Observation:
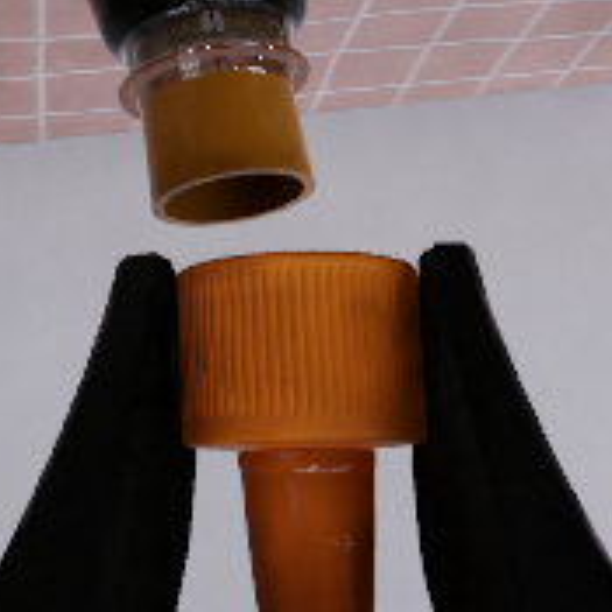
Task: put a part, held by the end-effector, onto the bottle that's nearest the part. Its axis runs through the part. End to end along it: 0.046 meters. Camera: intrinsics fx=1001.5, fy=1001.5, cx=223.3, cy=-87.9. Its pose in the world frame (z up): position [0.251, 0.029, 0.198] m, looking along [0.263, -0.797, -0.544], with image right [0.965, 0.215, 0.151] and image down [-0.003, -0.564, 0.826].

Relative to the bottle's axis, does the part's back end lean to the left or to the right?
Left
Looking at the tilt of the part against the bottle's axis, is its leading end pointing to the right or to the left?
Right
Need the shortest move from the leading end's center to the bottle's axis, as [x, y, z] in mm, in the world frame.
[-1.6, -17.7, 0.0]
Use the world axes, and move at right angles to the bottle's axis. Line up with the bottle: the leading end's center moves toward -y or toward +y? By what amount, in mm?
-y, 18 mm
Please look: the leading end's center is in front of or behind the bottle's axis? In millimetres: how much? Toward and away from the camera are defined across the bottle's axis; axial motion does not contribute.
In front, 16 mm
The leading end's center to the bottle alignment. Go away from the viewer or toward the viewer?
Away
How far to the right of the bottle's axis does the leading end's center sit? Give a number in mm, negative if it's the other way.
+7
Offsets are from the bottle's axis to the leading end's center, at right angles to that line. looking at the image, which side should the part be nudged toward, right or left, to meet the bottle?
left
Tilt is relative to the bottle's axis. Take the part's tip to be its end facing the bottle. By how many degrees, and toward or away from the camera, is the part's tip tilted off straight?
3 degrees, toward the camera.
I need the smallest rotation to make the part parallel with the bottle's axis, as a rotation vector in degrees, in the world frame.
[-5, 7, 0]
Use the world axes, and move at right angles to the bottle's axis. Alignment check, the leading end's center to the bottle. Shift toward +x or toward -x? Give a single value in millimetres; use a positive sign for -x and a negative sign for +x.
+2
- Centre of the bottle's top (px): [234, 199]
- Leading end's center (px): [295, 273]
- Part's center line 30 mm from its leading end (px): [309, 547]
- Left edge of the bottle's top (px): [151, 213]
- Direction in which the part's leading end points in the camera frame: [-0.02, -0.87, 0.49]
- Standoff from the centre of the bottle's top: 16 mm
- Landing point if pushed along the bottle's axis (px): [273, 155]
